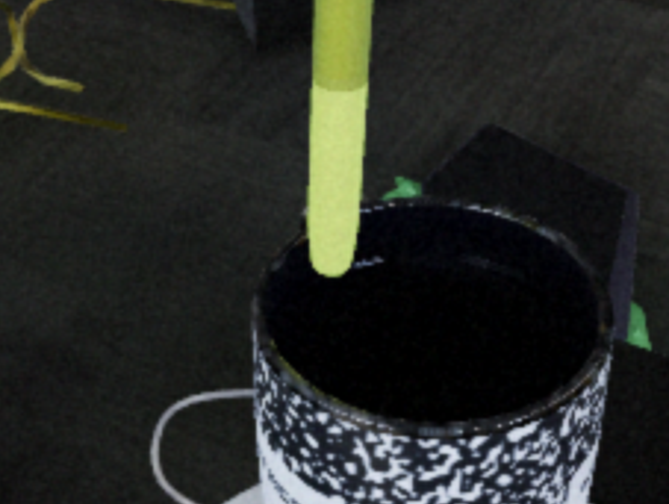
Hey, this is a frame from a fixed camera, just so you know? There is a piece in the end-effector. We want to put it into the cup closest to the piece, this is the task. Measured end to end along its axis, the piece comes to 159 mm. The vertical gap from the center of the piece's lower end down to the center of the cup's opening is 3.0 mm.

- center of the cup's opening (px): [432, 300]
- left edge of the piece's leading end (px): [312, 266]
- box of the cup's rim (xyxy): [265, 201, 600, 419]
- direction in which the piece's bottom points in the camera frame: [-0.04, 0.83, 0.55]
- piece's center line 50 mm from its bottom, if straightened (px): [329, 91]
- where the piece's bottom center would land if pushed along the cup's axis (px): [331, 276]
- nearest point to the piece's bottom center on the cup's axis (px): [432, 291]
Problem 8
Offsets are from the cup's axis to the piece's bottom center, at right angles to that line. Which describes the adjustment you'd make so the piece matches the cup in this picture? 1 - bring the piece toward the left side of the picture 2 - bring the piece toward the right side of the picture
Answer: 2
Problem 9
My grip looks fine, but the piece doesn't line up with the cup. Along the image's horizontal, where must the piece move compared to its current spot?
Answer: To the right of it.
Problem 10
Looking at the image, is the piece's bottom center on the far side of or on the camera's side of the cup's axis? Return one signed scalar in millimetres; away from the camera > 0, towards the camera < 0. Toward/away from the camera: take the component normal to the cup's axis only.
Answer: 8.2
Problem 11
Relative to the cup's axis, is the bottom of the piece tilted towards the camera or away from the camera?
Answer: towards
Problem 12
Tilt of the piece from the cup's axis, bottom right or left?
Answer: left
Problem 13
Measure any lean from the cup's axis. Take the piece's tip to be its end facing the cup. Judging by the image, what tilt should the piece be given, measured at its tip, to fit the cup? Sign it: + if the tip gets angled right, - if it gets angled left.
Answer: 2°
